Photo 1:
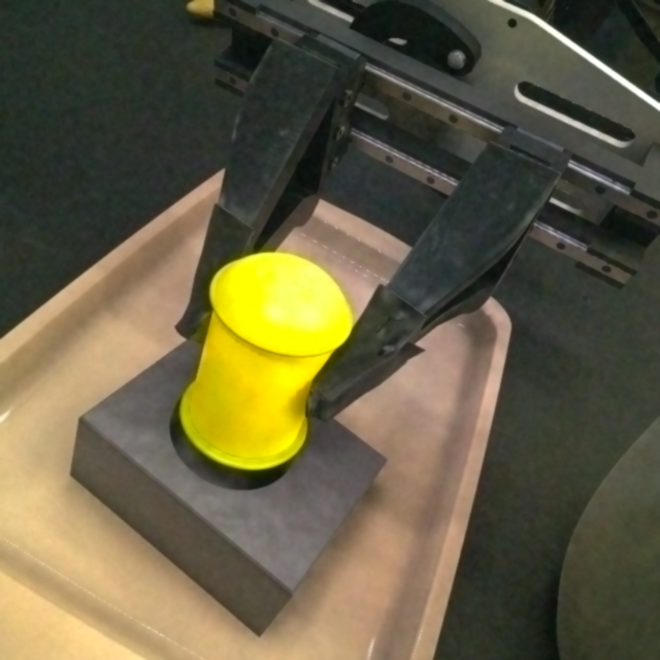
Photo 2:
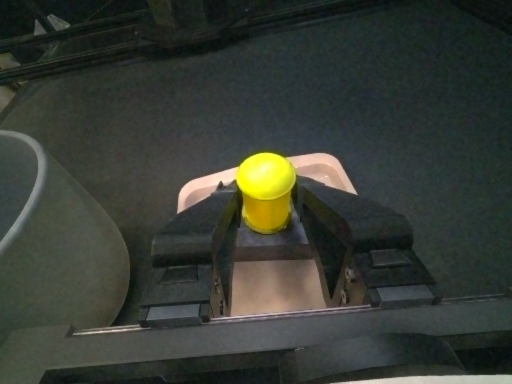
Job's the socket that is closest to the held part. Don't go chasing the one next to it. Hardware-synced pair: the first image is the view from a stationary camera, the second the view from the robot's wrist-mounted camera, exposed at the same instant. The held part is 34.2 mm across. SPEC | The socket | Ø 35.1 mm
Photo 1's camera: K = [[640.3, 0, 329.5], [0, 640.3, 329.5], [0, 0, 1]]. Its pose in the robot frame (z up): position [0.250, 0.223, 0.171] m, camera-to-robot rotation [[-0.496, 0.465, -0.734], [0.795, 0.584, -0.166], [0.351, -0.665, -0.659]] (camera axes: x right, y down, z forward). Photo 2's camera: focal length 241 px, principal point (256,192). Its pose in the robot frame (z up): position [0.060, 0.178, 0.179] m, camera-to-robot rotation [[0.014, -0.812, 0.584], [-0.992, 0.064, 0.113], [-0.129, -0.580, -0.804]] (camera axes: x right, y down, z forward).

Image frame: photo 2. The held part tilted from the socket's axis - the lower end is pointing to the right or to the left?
left
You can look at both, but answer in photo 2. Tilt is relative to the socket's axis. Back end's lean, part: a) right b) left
a
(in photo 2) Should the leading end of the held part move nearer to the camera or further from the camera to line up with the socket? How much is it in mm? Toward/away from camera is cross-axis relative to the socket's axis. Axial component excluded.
further, 2.0 mm
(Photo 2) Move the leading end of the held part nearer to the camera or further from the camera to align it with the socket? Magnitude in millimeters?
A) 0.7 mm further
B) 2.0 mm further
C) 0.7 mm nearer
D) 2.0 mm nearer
B
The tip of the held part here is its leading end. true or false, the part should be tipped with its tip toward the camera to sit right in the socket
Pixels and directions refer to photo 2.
true
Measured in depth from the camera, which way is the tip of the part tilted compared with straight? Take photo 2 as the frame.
Away from the camera
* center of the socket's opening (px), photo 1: (235,431)
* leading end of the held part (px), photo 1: (244,417)
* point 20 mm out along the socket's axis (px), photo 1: (256,386)
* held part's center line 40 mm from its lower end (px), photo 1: (282,305)
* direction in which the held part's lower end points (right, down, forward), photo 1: [-0.30, 0.72, 0.63]
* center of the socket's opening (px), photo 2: (267,212)
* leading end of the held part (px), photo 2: (266,211)
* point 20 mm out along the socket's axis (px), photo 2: (264,196)
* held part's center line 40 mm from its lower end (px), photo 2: (265,176)
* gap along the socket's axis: 4.5 mm
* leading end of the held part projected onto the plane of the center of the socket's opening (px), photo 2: (267,214)
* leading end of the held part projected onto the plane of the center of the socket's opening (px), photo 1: (240,426)
